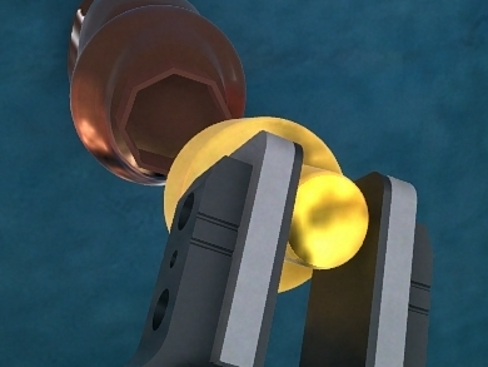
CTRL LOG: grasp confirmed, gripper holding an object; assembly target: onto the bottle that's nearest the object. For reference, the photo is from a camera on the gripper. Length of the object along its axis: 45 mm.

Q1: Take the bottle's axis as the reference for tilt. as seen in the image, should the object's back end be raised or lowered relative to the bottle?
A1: it should be lowered.
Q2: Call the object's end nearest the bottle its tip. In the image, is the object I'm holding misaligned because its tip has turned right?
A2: No
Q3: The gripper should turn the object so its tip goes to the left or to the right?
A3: So the tip goes to the right.
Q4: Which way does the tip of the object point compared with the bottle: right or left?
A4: Left
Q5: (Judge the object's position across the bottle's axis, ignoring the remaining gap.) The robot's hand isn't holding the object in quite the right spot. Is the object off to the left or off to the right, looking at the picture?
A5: It's off to the right.
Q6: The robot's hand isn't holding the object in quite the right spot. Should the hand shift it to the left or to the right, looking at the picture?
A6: It should shift it to the left.
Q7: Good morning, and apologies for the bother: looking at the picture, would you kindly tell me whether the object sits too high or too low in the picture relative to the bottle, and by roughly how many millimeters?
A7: Too low, by 9 mm
